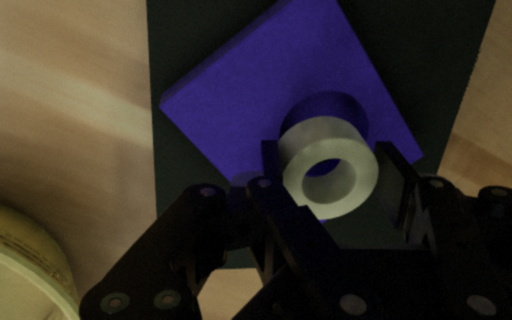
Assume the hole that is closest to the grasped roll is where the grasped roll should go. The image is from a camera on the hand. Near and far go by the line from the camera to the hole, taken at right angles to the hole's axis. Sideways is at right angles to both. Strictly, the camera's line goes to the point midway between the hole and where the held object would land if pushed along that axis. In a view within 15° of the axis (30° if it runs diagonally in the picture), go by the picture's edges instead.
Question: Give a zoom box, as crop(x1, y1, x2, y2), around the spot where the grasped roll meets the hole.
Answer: crop(210, 20, 420, 230)
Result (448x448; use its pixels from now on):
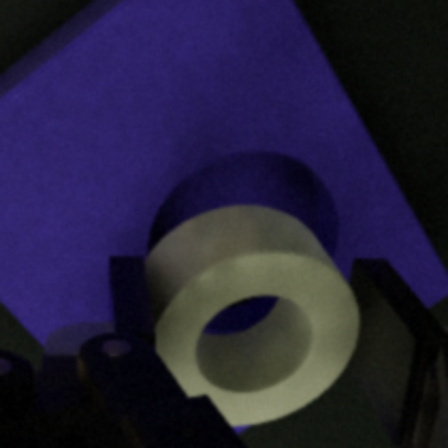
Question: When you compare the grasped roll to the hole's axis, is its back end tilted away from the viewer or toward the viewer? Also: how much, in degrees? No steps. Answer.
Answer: Away, 5°
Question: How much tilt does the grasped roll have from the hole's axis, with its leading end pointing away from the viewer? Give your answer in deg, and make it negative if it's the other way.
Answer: -5
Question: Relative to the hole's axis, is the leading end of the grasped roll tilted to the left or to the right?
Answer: Right
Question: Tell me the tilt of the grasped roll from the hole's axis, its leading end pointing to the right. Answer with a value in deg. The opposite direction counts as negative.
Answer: 4
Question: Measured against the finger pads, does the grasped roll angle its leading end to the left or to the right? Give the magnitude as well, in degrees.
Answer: Left, 7°
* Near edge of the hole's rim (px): x=193, y=170
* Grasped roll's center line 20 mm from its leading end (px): x=255, y=346
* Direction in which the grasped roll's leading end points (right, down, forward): [-0.13, -0.56, 0.82]
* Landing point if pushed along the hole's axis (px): x=212, y=265
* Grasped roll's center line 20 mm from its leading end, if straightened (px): x=258, y=337
